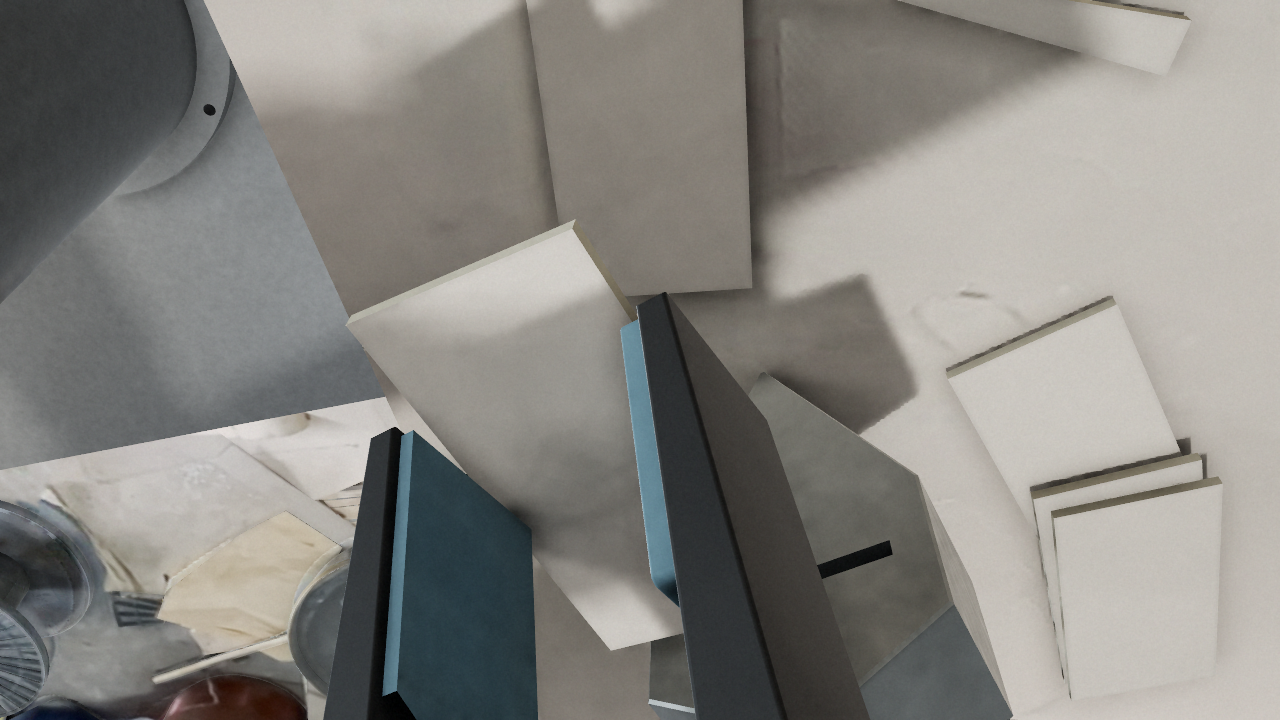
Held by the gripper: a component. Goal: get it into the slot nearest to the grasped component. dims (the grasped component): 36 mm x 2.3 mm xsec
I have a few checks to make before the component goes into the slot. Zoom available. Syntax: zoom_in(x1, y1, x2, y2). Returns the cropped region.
zoom_in(380, 20, 1080, 720)
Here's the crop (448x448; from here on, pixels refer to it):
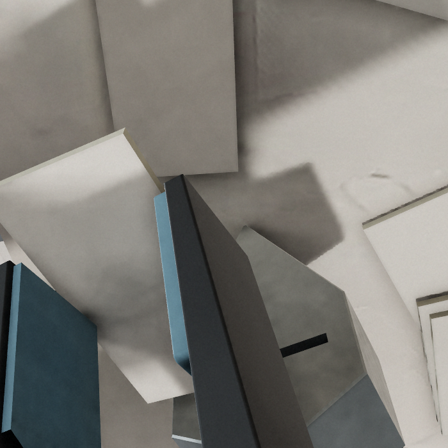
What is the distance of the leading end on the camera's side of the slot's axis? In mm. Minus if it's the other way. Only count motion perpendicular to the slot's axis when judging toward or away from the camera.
3
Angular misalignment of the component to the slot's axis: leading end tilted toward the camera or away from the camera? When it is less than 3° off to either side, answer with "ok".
ok
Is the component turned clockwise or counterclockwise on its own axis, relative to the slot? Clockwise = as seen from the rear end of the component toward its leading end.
Clockwise
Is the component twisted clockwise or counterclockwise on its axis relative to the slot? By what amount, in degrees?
Clockwise, 7°
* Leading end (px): (210, 385)
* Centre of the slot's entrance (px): (259, 360)
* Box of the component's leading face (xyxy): [147, 365, 277, 403]
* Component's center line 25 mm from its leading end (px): (161, 318)
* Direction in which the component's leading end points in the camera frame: [0.48, 0.73, 0.48]
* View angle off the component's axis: 48°
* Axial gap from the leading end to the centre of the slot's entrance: 6 mm
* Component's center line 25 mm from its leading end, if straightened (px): (162, 317)
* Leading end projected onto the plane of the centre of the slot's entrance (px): (220, 399)
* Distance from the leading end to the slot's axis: 14 mm
